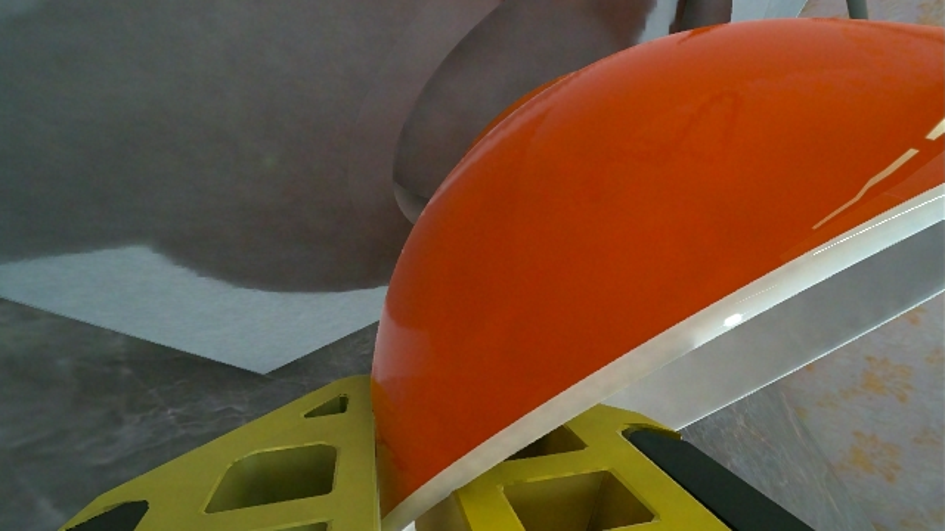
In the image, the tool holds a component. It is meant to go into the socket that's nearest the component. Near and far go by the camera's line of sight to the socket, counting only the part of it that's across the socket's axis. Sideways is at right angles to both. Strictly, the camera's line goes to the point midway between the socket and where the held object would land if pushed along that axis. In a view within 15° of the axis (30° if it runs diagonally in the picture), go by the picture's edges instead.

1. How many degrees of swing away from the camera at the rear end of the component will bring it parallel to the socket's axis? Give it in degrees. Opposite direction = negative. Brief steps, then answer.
If it were straight, the component would be seen about 62° from end-on
It's seen about 56° from end-on
Its rear end leans 62 - 56 = 6° towards the camera, so its leading end points away from the camera
So: 6
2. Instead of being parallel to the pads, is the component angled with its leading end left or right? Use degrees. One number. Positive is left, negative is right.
12
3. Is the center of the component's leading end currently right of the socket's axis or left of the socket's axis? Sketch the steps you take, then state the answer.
Leading end at [553, 171], socket at [562, 133]
Gap along the axis ≈ 8.1 mm
Pushed straight in, it lands at [537, 146]
Its miss has a component of 28.3 px left
Scale that way ≈ 4.35 px/mm
Offset = 28.3 / 4.35 = 6.5 mm
So: left
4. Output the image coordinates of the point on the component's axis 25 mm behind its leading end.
[610, 254]
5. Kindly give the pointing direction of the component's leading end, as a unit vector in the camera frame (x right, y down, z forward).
[-0.38, -0.78, 0.49]
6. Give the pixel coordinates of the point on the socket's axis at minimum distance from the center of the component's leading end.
[579, 158]
